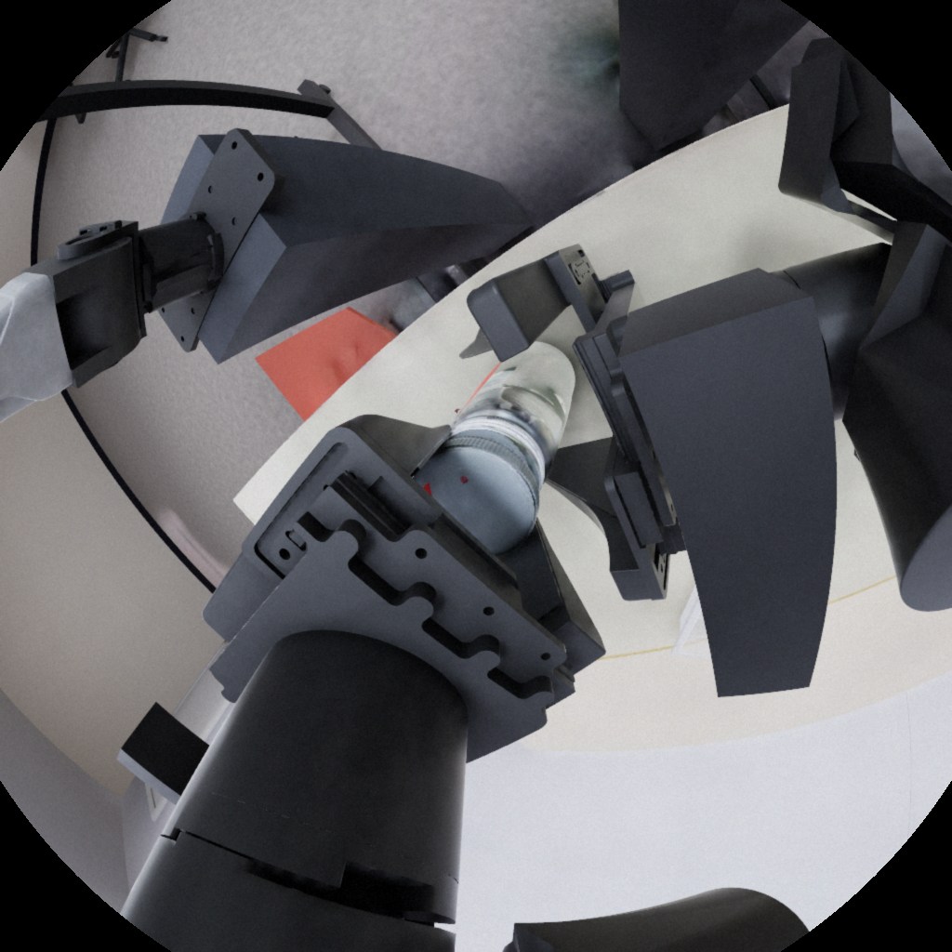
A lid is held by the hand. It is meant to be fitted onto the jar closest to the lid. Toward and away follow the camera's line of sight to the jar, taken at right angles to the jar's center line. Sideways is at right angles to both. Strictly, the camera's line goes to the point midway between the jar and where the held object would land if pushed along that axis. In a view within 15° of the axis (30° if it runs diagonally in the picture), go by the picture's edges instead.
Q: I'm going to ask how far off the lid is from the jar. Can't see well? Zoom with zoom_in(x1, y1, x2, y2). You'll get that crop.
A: zoom_in(340, 340, 560, 560)
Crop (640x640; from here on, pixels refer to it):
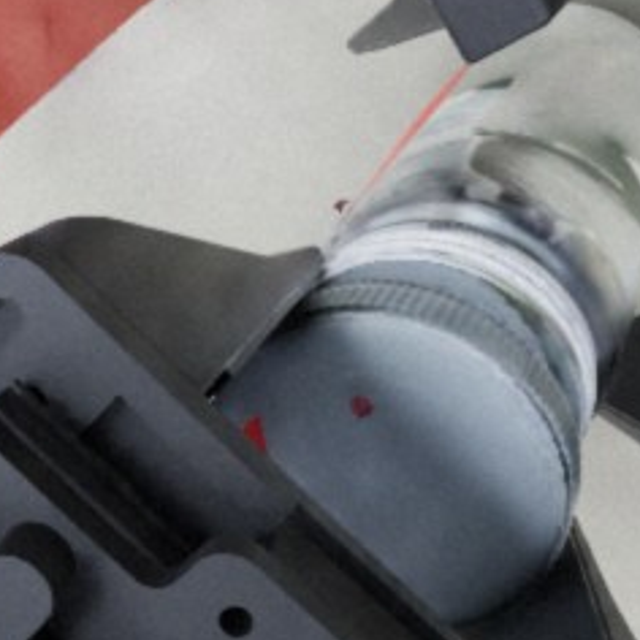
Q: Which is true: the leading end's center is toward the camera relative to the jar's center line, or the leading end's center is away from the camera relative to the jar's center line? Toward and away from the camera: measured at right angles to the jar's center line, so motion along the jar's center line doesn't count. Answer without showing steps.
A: Away
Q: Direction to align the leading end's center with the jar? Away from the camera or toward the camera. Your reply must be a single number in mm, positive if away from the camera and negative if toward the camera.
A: -6.2
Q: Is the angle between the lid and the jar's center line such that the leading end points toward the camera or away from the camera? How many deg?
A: Away, 10 degrees
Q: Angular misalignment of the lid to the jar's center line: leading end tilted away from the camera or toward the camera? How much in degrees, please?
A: Away, 10 degrees
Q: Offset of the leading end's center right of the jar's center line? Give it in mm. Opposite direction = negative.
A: -0.1
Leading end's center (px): (399, 448)
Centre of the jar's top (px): (429, 392)
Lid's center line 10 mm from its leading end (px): (379, 485)
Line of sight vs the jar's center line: 40 degrees
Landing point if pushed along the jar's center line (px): (413, 420)
